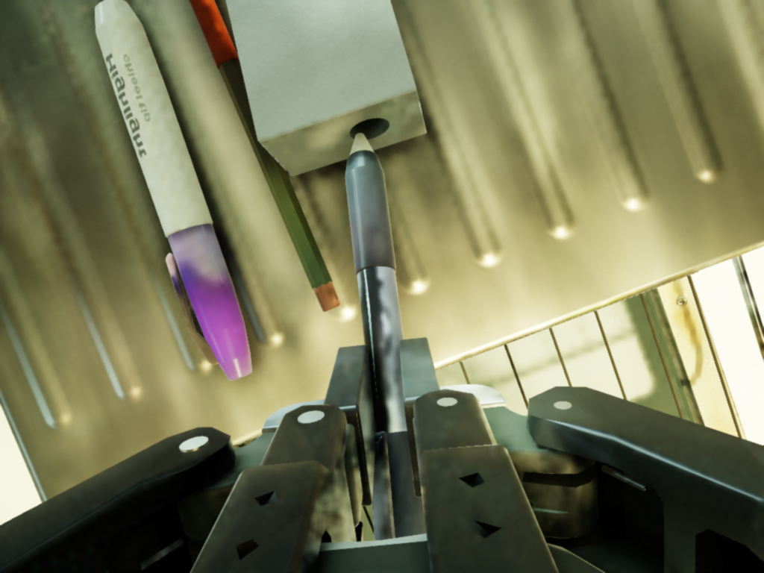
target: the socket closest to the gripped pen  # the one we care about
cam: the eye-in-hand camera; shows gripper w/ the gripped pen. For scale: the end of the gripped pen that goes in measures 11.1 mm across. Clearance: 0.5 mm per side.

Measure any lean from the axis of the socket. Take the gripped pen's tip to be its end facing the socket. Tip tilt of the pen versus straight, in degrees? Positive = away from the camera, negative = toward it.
+8.5°
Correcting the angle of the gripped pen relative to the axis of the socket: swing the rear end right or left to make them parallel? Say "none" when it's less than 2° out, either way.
Right
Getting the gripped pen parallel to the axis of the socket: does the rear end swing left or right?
Right
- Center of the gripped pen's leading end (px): (359, 134)
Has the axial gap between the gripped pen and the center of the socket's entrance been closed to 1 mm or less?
Yes
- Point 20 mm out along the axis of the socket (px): (386, 191)
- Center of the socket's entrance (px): (369, 129)
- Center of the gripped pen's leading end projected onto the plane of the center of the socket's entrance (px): (359, 133)
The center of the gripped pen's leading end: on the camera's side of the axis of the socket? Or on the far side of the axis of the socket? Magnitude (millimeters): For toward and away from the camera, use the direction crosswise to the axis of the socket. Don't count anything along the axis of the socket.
Far side, 0.5 mm
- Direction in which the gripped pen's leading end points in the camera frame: [-0.11, -0.93, 0.34]
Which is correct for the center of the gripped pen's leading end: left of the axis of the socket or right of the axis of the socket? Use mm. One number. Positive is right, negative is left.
-3.2
